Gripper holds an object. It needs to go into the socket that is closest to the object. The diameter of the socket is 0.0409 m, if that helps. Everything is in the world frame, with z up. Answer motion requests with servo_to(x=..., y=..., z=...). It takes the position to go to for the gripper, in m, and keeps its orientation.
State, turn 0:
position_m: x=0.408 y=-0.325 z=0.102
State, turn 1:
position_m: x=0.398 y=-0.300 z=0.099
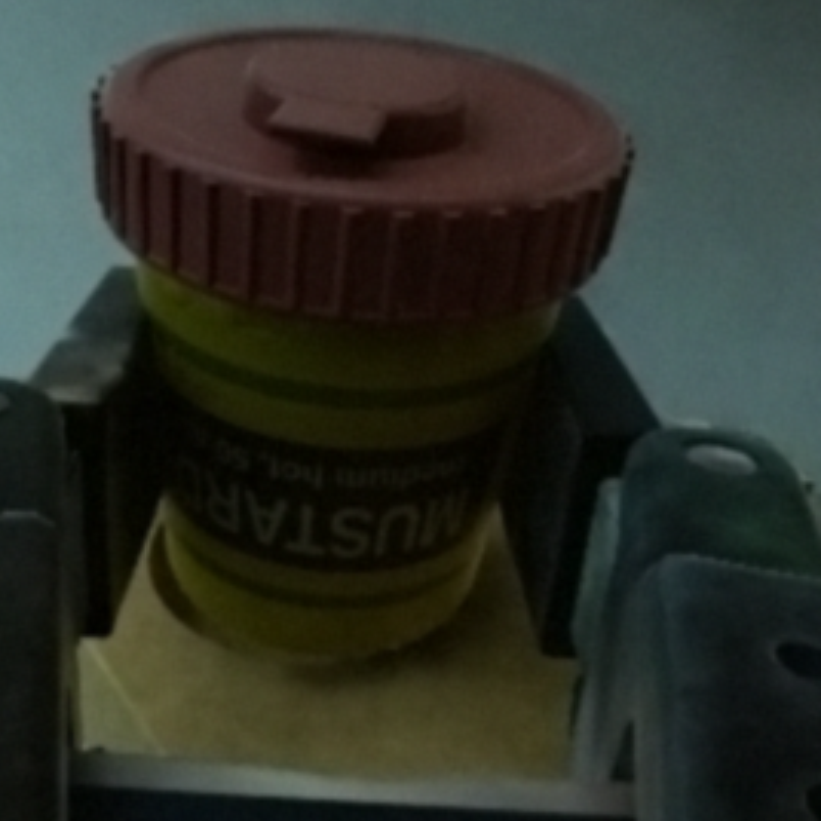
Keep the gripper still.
servo_to(x=0.398, y=-0.300, z=0.099)
